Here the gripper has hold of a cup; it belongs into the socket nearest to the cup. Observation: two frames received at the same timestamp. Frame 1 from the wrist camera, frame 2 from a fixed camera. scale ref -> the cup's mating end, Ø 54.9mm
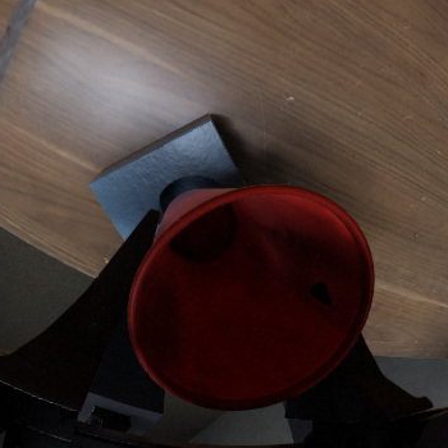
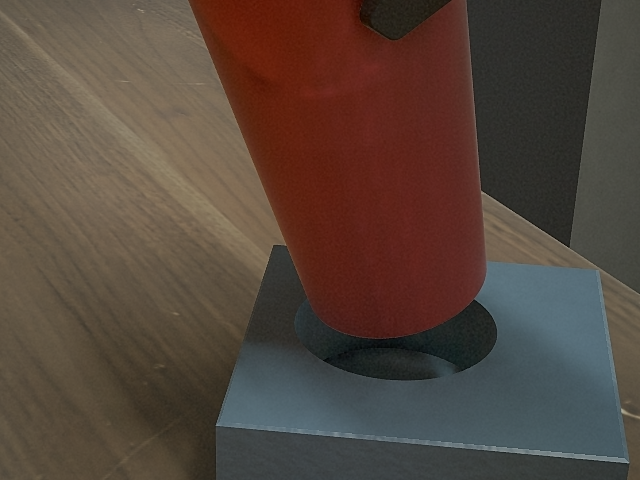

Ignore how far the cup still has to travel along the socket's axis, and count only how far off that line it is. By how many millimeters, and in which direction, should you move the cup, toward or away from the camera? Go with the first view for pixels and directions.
4 mm toward the camera

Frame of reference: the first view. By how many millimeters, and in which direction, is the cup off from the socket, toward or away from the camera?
4 mm away from the camera

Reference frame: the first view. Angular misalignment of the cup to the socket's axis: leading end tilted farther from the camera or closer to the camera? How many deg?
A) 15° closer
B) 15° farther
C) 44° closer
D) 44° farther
B
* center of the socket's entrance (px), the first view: [195, 212]
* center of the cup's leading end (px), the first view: [199, 224]
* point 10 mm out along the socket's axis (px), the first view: [195, 218]
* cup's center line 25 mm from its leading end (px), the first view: [204, 232]
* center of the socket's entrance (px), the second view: [395, 324]
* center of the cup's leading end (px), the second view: [397, 279]
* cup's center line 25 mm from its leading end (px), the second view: [380, 208]
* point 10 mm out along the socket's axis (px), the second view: [397, 293]
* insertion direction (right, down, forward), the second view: [-0.03, 0.89, 0.46]
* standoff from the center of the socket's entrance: 1.2 cm
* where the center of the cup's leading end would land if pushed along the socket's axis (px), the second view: [394, 315]
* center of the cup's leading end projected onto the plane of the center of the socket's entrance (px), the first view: [199, 217]
